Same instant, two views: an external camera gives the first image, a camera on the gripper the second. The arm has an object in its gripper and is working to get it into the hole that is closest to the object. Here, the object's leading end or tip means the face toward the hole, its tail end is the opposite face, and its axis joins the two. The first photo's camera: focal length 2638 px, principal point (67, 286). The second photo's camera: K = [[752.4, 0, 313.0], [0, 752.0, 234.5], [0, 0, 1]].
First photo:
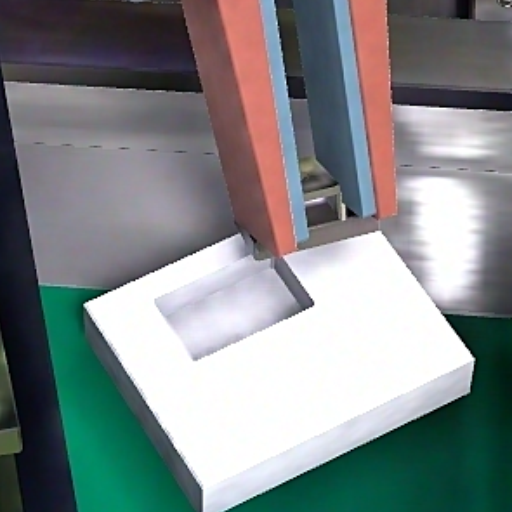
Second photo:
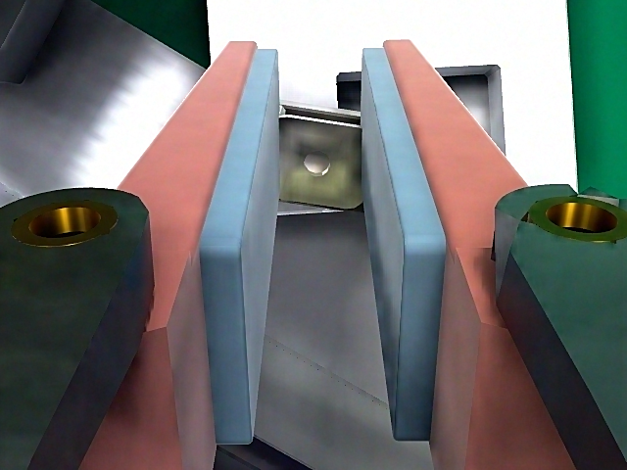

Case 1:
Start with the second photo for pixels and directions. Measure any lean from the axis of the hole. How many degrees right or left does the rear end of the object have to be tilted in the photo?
3° right.

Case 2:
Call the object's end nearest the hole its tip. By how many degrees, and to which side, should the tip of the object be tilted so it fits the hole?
3° to the left

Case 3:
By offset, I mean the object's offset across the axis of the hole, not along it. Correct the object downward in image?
No

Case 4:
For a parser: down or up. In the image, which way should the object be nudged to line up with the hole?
up

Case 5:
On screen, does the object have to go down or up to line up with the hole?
Up

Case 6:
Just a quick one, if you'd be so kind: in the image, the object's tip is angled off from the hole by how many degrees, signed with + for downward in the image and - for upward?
-19°

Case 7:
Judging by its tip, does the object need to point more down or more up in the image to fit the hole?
down

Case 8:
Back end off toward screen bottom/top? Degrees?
Toward screen bottom, 19°

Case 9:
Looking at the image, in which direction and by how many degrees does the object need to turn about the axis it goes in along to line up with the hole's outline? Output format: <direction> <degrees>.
counterclockwise 12

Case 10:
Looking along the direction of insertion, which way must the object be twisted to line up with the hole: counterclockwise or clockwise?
counterclockwise

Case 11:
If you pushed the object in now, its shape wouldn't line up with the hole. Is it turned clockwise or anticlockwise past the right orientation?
It's turned clockwise past it.

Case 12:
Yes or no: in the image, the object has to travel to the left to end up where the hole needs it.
No

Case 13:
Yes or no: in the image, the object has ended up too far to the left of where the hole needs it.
Yes

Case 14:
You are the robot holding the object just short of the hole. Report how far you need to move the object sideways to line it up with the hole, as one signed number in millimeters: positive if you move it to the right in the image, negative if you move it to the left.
+19.6 mm

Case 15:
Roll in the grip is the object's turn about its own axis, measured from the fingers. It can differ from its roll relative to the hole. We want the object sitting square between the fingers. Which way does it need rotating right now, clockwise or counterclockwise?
It needs rotating counterclockwise, by 9°.
